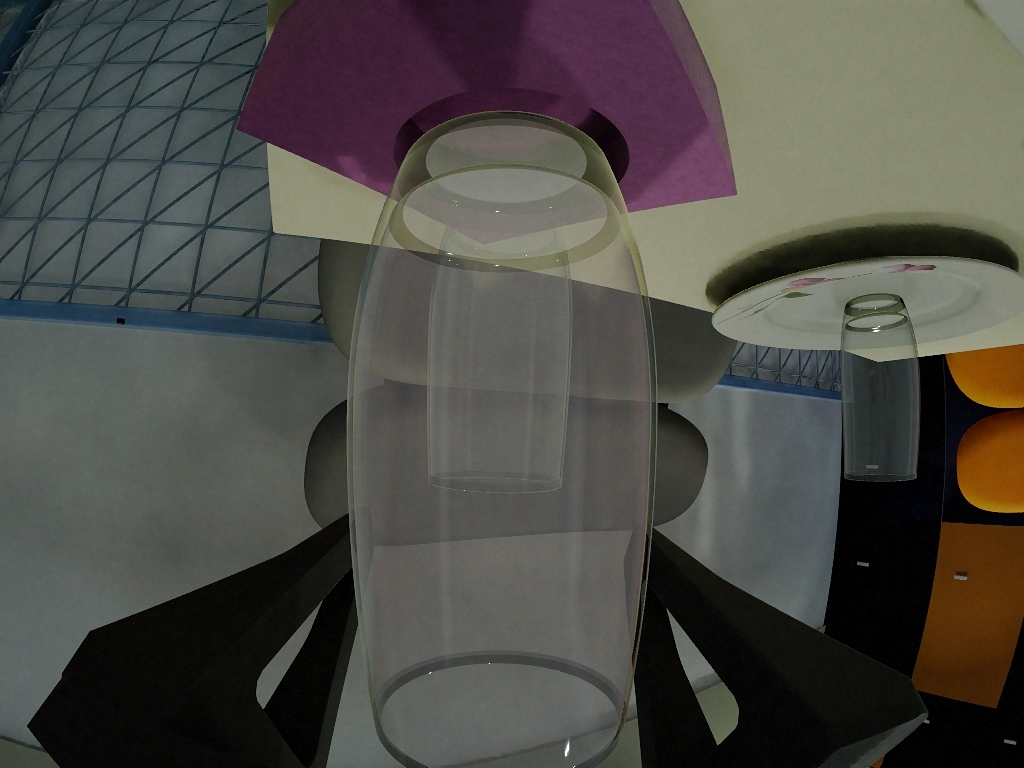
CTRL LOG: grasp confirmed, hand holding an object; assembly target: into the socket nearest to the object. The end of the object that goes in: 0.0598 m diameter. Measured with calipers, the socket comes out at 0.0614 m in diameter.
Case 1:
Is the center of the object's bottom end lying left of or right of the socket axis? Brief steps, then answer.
Leading end at (506, 166), socket at (510, 163)
Gap along the axis ≈ 3.3 mm
Pushed straight in, it lands at (506, 155)
Its miss has a component of 4.6 px left
Scale that way ≈ 3.89 px/mm
Offset = 4.6 / 3.89 = 1.2 mm
Final answer: left
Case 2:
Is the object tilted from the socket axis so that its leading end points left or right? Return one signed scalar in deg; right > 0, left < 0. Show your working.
Leading end at (506, 166)
50 mm back along its center line: (503, 362)
If it were straight, that would be at (497, 362)
The difference has a component of 5.2 px right
At about 4.5 px/mm, that's 5.2 / 4.5 = 1.2 mm
Its rear end leans asin(1.2 / 50) = 1° that way, so its leading end points left
Final answer: -1
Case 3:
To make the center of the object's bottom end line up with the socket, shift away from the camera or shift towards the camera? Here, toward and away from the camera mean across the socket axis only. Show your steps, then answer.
Leading end at (506, 166), socket at (510, 163)
Gap along the axis ≈ 3.3 mm
Pushed straight in, it lands at (506, 155)
Its miss has a component of 7.8 px towards the camera
Scale that way ≈ 2.03 px/mm
Offset = 7.8 / 2.03 = 3.8 mm
Final answer: away
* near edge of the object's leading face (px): (508, 105)
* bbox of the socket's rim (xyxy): [392, 87, 629, 214]
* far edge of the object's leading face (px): (504, 209)
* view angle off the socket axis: 58°
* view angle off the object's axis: 58°
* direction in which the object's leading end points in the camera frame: [0.01, -0.99, 0.10]
